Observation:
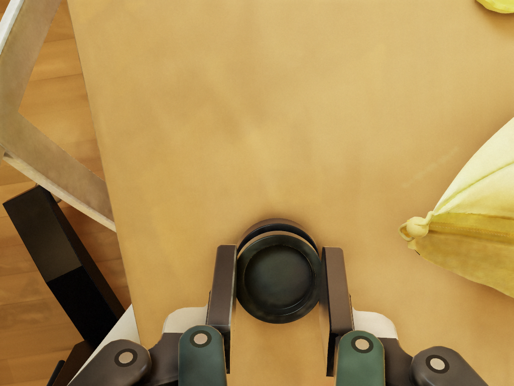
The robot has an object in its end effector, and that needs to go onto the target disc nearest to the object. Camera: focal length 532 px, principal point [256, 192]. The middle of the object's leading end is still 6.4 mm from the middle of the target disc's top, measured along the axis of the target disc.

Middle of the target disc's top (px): [277, 264]
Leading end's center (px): [277, 274]
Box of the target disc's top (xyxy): [234, 224, 319, 303]
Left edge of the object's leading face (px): [233, 280]
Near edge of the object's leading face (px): [270, 230]
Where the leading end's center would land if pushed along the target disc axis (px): [276, 266]
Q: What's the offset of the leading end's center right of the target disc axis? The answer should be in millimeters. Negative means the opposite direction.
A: -0.4
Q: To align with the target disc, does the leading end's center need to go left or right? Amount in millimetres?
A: Right, 0.4 mm
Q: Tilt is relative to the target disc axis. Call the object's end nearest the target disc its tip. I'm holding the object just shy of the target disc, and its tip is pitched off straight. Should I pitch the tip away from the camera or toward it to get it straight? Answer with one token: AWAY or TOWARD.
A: TOWARD
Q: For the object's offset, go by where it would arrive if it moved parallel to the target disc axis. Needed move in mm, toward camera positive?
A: 0.8 mm
